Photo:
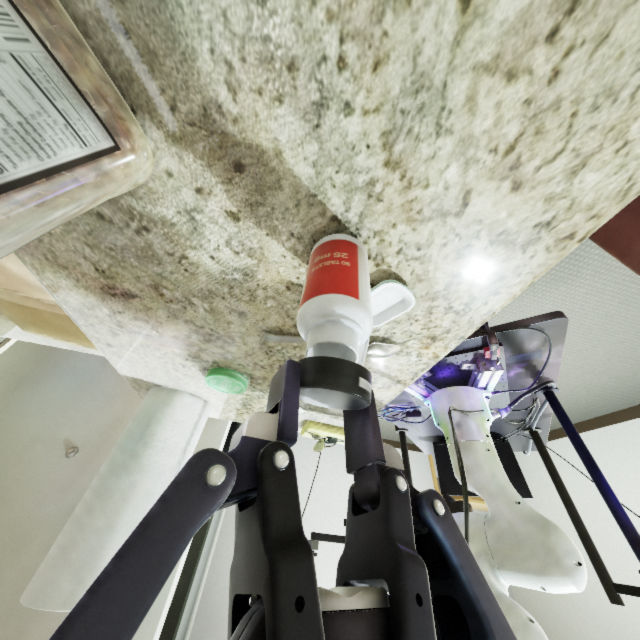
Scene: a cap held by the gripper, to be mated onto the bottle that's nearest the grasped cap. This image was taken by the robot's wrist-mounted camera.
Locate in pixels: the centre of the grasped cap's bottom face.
[332, 372]

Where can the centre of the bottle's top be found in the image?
[332, 357]

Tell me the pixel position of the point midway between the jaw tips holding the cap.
[323, 381]

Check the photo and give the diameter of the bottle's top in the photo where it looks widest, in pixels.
54 px

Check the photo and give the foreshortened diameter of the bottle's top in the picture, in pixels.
30 px

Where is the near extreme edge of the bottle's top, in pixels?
[333, 340]

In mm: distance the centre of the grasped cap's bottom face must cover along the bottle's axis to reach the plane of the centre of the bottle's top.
15 mm

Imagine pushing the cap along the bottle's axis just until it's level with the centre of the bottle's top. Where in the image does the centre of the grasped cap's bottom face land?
[334, 348]

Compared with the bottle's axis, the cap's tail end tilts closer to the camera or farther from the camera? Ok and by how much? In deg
farther, 10 deg

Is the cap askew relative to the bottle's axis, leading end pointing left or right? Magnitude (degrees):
right, 4 deg

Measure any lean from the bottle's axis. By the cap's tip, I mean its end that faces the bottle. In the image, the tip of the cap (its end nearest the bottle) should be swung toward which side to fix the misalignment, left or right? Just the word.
left

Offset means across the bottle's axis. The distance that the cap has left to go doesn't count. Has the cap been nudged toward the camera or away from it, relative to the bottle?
Toward it

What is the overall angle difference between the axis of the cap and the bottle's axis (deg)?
10 deg
